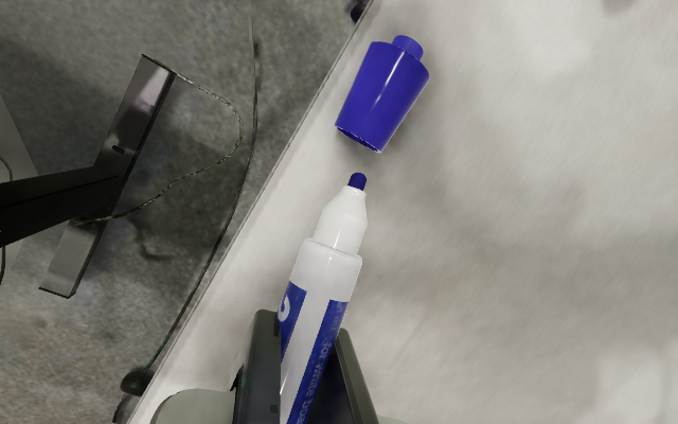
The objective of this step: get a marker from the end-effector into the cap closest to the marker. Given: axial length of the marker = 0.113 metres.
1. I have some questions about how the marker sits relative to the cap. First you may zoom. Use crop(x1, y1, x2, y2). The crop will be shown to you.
crop(240, 90, 450, 300)
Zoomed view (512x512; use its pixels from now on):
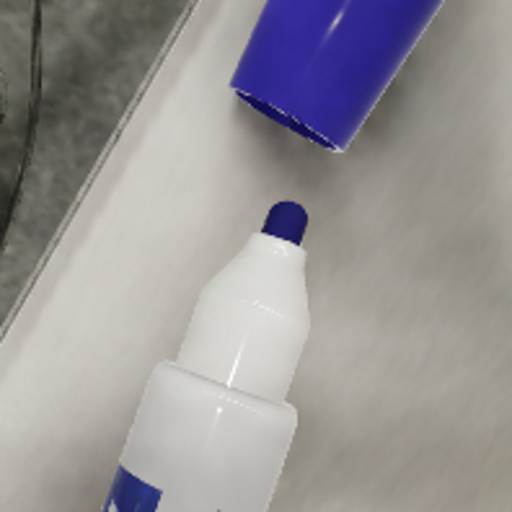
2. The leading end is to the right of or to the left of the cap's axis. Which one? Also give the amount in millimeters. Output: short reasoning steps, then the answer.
Leading end at [293, 203], cap at [285, 120]
Gap along the axis ≈ 7.8 mm
Pushed straight in, it lands at [328, 142]
Its miss has a component of 47.8 px right
Scale that way ≈ 8.75 px/mm
Offset = 47.8 / 8.75 = 5.5 mm
=> 5.5 mm right
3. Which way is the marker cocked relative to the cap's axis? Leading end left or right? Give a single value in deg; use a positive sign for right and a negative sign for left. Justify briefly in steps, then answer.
Leading end at [293, 203]
30 mm back along its center line: [204, 454]
If it were straight, that would be at [169, 422]
The difference has a component of 42.0 px right
At about 8.63 px/mm, that's 42.0 / 8.63 = 4.9 mm
Its rear end leans asin(4.9 / 30) = 9° that way, so its leading end points left
=> -9
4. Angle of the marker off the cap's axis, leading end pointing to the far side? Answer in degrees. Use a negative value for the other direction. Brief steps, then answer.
If it were straight, the marker would be seen about 90° from end-on
It's seen about 78° from end-on
Its rear end leans 90 - 78 = 12° to the near side, so its leading end points to the far side
=> 12
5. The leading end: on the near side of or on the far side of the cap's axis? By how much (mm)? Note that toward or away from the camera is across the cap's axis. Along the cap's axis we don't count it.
Hard to tell from this view: probably between 10.0 mm to the near side and 4.0 mm to the far side. A closer look or another angle would help.
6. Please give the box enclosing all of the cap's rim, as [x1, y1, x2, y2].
[234, 91, 335, 149]
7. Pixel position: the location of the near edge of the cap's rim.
[286, 114]
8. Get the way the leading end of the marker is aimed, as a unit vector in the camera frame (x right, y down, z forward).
[0.34, -0.94, 0.07]
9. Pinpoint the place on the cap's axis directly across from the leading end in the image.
[252, 180]
